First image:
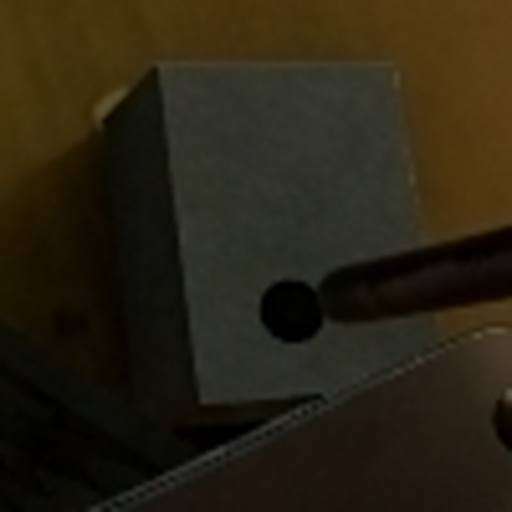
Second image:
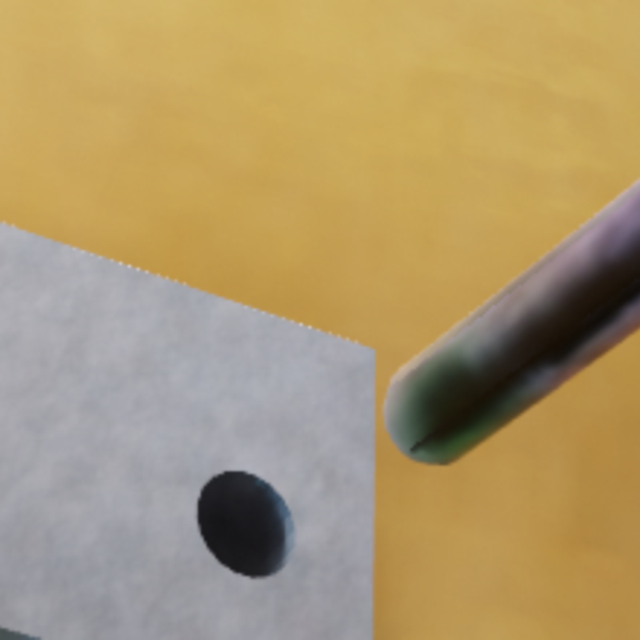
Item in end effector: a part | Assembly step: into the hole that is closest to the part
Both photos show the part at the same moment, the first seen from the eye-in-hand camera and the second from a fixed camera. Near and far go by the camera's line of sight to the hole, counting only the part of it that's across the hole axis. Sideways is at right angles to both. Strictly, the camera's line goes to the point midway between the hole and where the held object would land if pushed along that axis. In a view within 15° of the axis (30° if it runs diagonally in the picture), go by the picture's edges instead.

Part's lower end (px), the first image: x=341, y=296
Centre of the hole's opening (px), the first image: x=292, y=311
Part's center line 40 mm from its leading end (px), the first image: x=474, y=270
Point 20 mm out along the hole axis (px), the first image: x=341, y=285
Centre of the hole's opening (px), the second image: x=246, y=523
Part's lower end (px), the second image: x=414, y=426
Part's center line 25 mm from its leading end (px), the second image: x=602, y=284
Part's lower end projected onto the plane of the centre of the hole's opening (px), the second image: x=271, y=565
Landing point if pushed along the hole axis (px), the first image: x=274, y=330

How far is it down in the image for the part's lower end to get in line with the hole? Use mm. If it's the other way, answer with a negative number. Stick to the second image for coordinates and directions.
-4

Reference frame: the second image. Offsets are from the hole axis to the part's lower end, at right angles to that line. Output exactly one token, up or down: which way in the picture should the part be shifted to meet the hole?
up

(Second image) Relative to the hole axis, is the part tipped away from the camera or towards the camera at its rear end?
Away

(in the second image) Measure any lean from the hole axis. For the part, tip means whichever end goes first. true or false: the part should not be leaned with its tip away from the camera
false

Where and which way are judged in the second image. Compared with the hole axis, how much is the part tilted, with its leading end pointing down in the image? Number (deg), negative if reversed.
-5

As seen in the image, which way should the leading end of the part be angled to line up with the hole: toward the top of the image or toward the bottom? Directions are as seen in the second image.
bottom
